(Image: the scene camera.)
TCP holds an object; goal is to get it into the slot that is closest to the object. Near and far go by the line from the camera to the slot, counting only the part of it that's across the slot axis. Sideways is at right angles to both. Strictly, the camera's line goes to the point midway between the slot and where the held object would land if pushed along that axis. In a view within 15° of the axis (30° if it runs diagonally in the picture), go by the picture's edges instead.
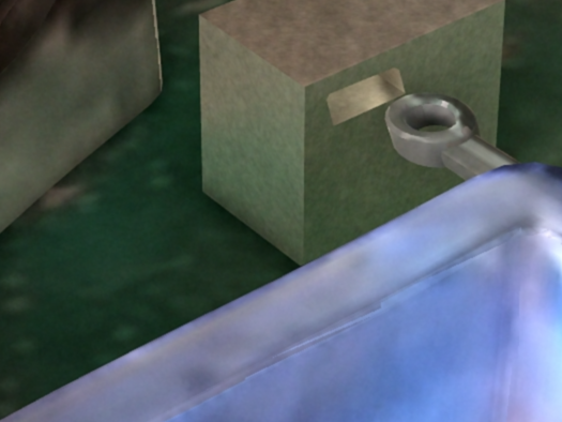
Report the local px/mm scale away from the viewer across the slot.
3.0
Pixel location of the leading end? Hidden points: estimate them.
(402, 107)
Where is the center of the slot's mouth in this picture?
(366, 94)
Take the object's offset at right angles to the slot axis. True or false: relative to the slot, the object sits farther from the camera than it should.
False
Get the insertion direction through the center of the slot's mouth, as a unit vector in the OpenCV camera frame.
[-0.63, -0.46, 0.62]
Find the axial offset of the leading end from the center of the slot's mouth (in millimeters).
13.8 mm
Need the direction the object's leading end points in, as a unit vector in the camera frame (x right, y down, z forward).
[-0.65, -0.46, 0.60]
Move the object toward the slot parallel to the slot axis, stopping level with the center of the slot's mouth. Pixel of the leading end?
(358, 77)
